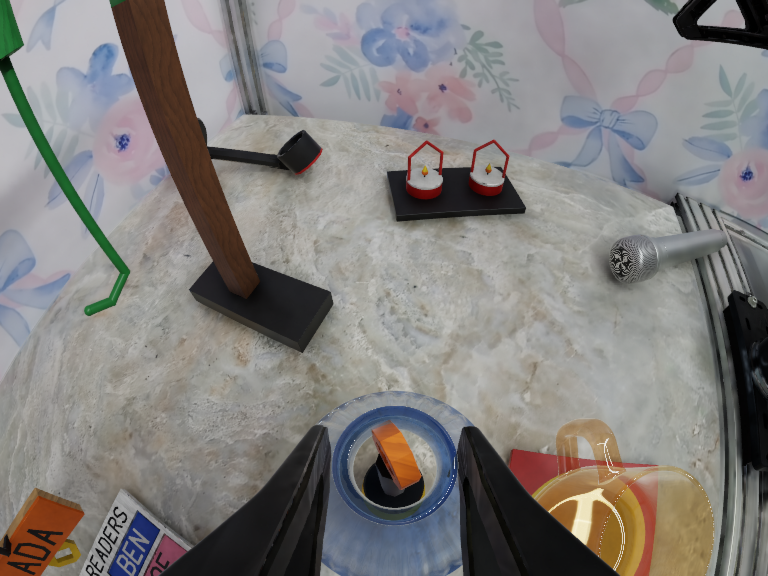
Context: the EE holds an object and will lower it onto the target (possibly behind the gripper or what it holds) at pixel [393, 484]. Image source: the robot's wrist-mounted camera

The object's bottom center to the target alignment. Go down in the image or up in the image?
Up

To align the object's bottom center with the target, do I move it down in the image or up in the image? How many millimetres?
2 mm up

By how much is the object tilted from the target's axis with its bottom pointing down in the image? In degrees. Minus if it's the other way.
-1

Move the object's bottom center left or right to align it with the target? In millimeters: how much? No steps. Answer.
0 mm
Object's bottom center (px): (394, 488)
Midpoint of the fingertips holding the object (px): (395, 445)
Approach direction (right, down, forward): [0.02, 0.61, 0.79]
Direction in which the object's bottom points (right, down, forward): [0.02, 0.60, 0.80]
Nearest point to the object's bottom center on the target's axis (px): (393, 483)
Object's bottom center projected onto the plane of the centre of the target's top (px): (394, 489)
